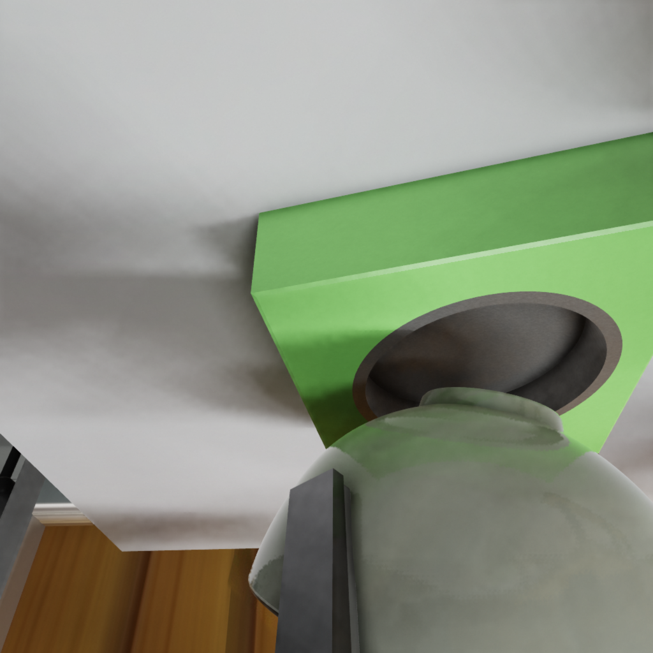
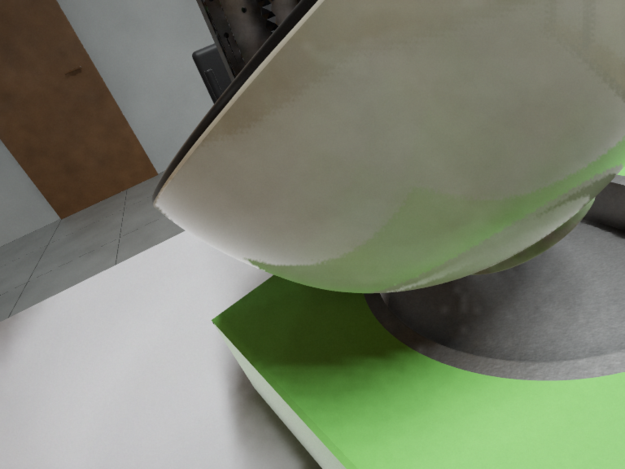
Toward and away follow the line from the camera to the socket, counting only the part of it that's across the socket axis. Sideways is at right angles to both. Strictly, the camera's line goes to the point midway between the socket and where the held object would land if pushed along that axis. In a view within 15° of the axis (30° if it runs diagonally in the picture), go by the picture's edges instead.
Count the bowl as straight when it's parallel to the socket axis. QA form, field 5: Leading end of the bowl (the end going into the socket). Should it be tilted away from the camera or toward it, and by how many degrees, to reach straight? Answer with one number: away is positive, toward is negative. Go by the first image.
11.1°
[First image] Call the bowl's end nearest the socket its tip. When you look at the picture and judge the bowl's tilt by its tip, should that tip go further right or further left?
The tip should go further left.
